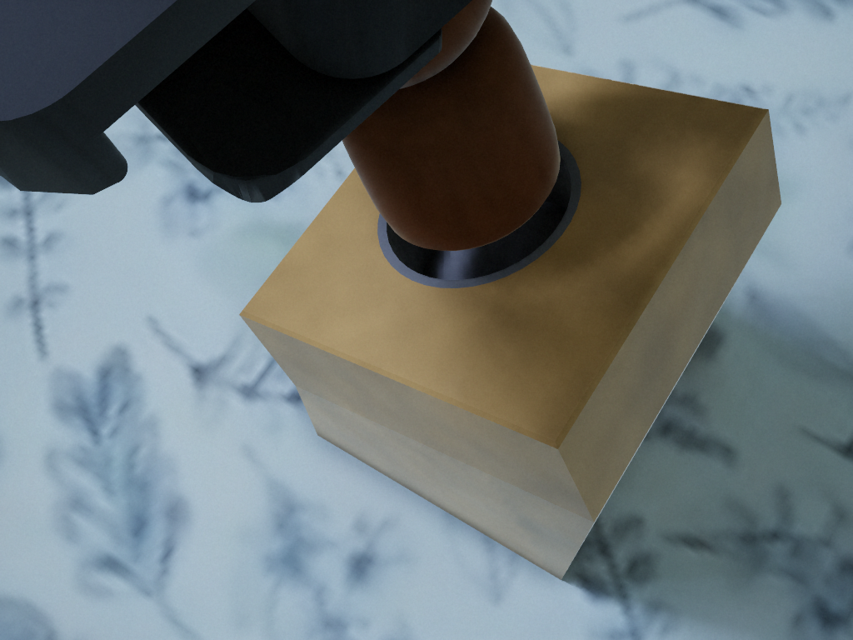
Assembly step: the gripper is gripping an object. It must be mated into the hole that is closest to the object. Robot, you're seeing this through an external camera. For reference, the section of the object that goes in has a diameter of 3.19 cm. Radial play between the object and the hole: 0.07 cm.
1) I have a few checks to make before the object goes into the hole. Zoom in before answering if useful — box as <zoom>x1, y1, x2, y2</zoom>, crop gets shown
<zoom>350, 10, 670, 330</zoom>
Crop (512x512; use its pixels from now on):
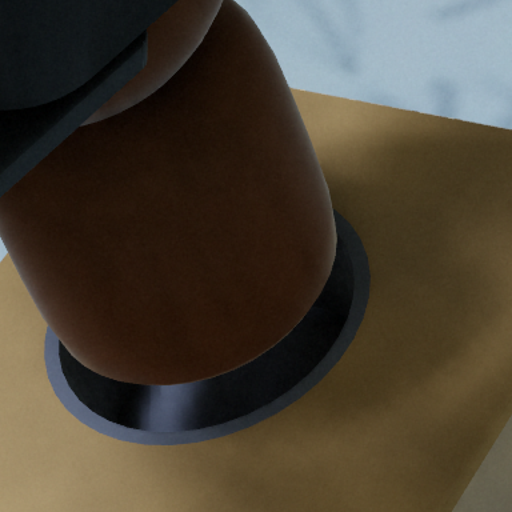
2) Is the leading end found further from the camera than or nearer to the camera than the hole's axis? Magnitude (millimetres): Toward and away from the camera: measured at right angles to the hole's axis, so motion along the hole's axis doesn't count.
Nearer, 2 mm
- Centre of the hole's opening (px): (202, 309)
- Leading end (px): (197, 280)
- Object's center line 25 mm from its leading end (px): (116, 102)
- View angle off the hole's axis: 46°
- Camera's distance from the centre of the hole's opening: 19.0 cm
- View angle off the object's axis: 47°
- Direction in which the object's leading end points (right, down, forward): [0.34, 0.58, 0.74]
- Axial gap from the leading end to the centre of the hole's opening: 6 mm
